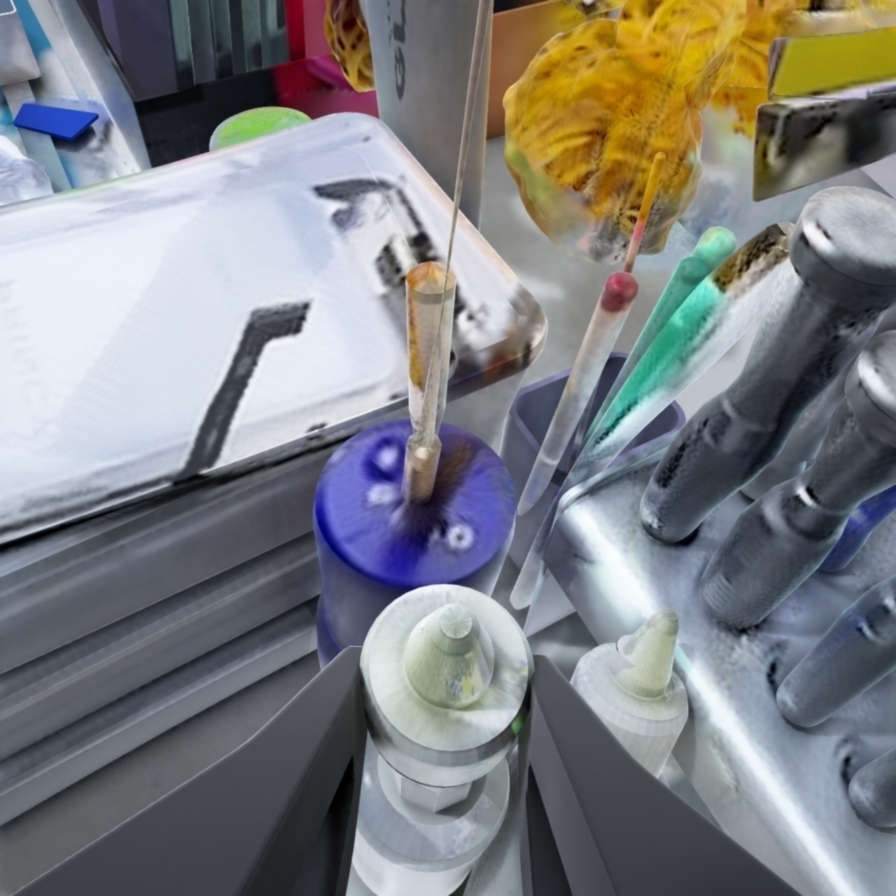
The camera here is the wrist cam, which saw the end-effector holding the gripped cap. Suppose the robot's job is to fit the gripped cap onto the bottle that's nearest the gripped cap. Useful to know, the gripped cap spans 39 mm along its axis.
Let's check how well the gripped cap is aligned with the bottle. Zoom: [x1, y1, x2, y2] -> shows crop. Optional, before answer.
[200, 446, 650, 896]
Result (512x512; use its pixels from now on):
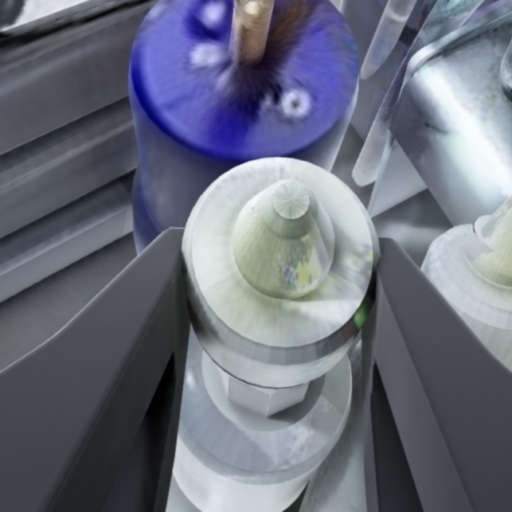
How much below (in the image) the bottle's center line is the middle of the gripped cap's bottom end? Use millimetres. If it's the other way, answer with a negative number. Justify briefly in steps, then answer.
Lower end at (273, 295), bottle at (269, 334)
Gap along the axis ≈ 33.1 mm
Pushed straight on, it lands at (263, 358)
Its miss has a component of 23.7 px toward the bottom of the picture
Scale that way ≈ 6.49 px/mm
Offset = 23.7 / 6.49 = 3.7 mm
Answer: 3.7
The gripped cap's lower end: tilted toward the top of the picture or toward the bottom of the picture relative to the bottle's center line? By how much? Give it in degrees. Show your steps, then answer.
Lower end at (273, 295)
30 mm back along its center line: (280, 224)
If it were straight, that would be at (287, 208)
The difference has a component of 16.5 px toward the bottom of the picture
At about 9.44 px/mm, that's 16.5 / 9.44 = 1.7 mm
Its top leans asin(1.7 / 30) = 3° that way, so its lower end points toward the top of the picture
Answer: 3° up
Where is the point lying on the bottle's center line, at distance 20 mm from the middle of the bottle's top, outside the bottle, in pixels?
(276, 297)
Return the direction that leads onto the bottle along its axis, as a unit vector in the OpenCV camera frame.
[-0.06, 0.56, 0.82]
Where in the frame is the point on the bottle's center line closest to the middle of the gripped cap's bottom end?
(281, 268)
